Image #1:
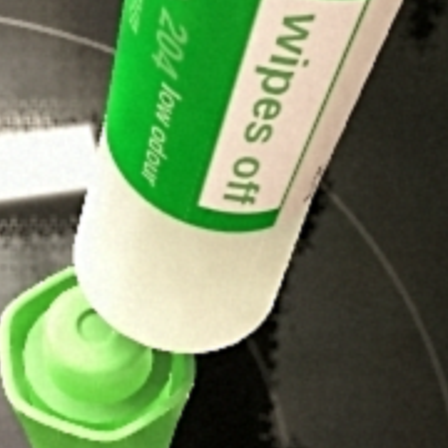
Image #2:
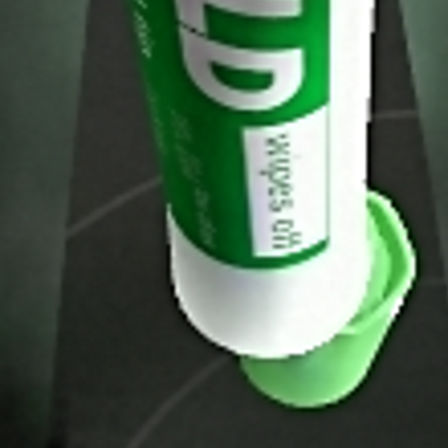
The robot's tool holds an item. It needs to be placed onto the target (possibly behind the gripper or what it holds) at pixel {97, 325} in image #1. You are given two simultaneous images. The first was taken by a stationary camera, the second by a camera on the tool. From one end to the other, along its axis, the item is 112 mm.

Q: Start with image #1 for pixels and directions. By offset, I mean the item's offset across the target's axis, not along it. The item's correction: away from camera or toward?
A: Toward the camera.
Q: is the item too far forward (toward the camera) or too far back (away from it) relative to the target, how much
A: too far back, 5.3 mm
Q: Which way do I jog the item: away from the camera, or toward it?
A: toward
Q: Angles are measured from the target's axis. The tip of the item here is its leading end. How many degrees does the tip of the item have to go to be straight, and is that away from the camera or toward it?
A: 3°, away from the camera
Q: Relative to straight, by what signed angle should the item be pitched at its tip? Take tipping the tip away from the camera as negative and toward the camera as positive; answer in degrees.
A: -3°
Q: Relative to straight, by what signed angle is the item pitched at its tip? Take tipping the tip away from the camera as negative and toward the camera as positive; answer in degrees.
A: +3°
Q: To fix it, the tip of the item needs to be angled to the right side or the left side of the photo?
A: It needs to be angled to the right side.
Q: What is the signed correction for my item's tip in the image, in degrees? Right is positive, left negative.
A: 6°
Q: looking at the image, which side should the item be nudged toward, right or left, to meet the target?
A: left
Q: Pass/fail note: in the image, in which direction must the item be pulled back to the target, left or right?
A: Left
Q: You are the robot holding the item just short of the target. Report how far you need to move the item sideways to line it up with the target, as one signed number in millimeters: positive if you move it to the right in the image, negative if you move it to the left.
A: -7.2 mm
